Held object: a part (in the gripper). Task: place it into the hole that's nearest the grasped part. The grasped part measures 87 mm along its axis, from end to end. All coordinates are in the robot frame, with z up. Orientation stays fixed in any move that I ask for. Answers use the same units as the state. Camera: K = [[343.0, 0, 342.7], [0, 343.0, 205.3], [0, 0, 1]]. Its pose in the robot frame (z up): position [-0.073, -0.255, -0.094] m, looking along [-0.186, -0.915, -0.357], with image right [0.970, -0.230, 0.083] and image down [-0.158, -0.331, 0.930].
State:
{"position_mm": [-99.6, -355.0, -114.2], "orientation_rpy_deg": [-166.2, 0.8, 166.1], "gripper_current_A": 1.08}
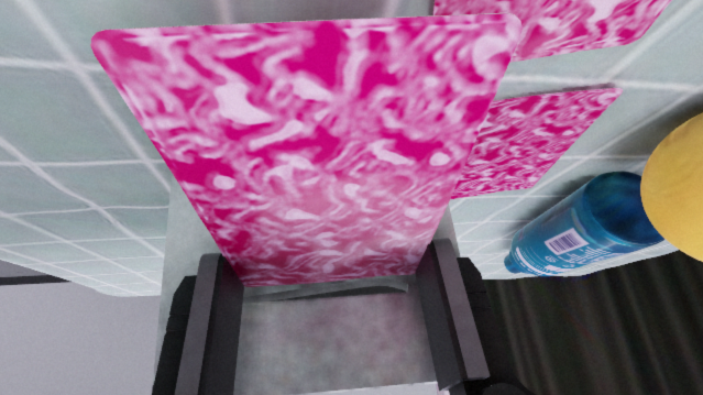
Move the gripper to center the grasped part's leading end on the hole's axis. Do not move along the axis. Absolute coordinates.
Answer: [-105.2, -354.4, -112.1]
